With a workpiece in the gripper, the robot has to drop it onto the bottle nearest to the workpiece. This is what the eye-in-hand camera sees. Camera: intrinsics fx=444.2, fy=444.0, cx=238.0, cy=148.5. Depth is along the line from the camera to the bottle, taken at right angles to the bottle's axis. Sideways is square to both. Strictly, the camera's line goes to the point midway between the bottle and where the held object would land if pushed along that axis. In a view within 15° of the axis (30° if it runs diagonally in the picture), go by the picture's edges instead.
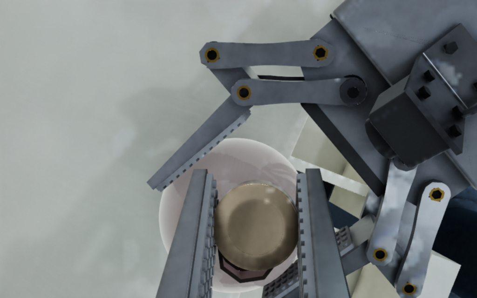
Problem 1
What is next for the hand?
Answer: Swing the workpiece's back end 8° right and 6° away from the camera, pivoting on its leading end. Shift the workpiece 8 mm left and 10 mm away from the camera. Then push it straight on.
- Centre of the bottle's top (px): [248, 251]
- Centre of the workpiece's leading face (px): [257, 220]
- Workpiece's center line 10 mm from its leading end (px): [256, 224]
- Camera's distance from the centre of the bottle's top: 16.7 cm
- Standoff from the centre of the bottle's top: 3 mm
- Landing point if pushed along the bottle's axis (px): [256, 218]
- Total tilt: 10°
